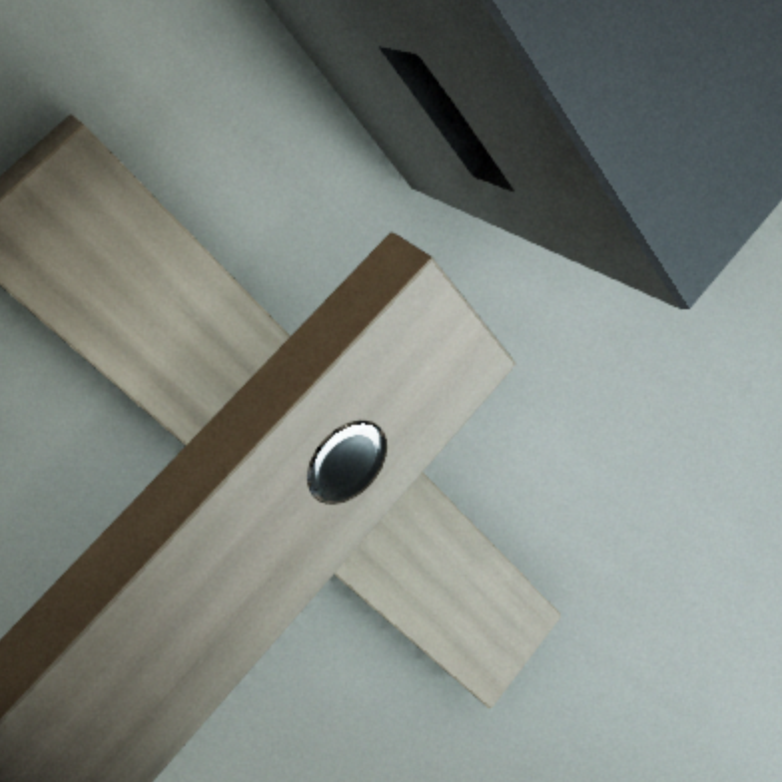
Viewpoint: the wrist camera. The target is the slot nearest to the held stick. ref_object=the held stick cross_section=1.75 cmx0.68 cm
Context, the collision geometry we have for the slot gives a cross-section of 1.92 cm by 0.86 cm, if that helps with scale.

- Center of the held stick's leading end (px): (457, 298)
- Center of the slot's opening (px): (448, 120)
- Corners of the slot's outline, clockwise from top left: (377, 46), (419, 54), (518, 194), (472, 176)
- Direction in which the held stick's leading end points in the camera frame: [0.68, -0.69, 0.24]
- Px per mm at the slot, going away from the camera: 2.9
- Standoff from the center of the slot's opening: 13.5 mm
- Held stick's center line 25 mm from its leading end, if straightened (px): (261, 507)
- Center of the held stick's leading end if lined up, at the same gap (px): (356, 212)
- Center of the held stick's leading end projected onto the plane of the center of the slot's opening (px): (551, 197)
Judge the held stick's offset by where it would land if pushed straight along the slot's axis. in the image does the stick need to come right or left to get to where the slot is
left
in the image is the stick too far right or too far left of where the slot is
too far right
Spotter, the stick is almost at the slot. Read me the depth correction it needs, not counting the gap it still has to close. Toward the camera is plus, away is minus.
-5.3 mm
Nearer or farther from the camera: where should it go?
farther
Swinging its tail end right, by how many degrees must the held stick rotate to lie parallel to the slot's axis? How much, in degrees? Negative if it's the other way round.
-1
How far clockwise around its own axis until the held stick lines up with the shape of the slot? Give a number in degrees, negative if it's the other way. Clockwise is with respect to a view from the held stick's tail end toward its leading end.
-8
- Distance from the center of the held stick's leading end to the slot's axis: 13.7 mm
